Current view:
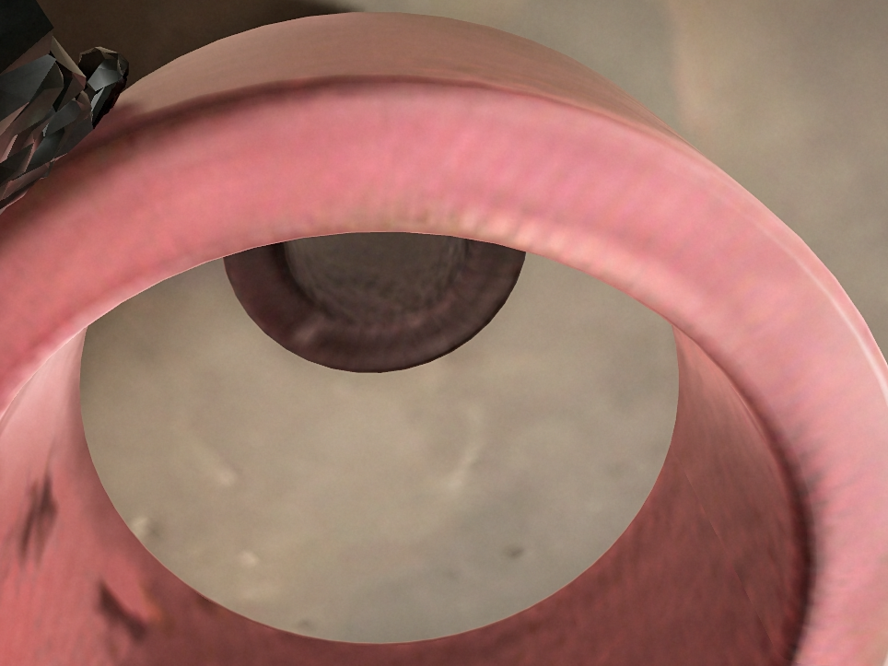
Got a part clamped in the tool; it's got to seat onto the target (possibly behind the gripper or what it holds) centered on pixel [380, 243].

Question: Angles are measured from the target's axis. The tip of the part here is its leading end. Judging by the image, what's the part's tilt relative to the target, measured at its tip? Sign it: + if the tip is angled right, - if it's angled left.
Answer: 5°
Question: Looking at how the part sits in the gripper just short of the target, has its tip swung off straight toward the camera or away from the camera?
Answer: Its tip has swung 5° away from the camera.
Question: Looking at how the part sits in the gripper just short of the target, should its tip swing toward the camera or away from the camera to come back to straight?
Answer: Its tip should swing 5° toward the camera.
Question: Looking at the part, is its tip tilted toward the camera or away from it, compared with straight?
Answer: away
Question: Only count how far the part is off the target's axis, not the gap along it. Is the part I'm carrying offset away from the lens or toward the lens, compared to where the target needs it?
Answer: It's offset away from the lens.
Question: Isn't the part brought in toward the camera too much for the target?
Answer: No
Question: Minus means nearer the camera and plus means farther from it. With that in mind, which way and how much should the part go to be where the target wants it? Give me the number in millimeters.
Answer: -14.2 mm
